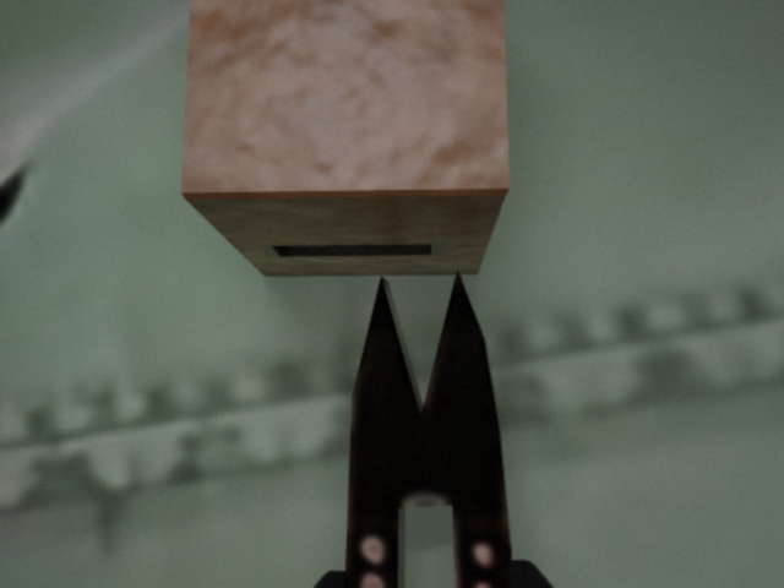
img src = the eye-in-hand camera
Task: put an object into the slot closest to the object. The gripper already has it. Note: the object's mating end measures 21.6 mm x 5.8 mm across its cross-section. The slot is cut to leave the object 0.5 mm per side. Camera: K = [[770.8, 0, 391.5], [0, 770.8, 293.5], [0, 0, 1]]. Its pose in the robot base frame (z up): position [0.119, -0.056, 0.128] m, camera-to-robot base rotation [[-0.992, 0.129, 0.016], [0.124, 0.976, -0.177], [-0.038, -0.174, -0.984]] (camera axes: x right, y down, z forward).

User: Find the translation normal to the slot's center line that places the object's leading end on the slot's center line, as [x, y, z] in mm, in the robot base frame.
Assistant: [10.0, -1.2, 2.8]

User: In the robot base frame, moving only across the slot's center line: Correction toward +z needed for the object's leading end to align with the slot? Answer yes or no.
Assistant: Yes

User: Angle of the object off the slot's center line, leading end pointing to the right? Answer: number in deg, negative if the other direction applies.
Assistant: -1

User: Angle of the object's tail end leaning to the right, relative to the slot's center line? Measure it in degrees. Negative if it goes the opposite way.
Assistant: 1

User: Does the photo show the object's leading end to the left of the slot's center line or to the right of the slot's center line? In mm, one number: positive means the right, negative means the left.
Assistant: 10.2

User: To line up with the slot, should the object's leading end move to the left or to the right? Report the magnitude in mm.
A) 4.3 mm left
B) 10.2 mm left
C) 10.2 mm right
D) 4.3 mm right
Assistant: B

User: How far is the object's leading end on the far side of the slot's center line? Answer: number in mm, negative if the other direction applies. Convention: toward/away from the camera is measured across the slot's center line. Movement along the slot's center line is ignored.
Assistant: 2.4

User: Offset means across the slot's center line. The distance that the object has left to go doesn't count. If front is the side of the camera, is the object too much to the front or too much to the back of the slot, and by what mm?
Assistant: Too much to the back, 2.4 mm.

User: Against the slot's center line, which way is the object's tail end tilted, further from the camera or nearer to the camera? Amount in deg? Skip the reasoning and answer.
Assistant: 1° further

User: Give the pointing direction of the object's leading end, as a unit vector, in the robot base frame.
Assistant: [-0.11, -0.99, 0.03]

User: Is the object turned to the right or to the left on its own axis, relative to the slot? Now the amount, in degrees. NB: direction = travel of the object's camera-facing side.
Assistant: 8° left

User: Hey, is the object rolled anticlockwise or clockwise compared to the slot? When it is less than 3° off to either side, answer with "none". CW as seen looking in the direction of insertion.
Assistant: Anticlockwise
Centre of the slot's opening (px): [353, 250]
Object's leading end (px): [422, 274]
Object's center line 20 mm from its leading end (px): [424, 411]
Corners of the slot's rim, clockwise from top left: [271, 246], [431, 244], [430, 255], [280, 256]
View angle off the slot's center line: 77°
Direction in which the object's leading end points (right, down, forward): [-0.01, -0.99, 0.15]
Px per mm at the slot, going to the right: 6.9

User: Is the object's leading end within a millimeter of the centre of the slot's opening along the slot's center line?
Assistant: No
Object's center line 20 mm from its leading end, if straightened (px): [423, 411]
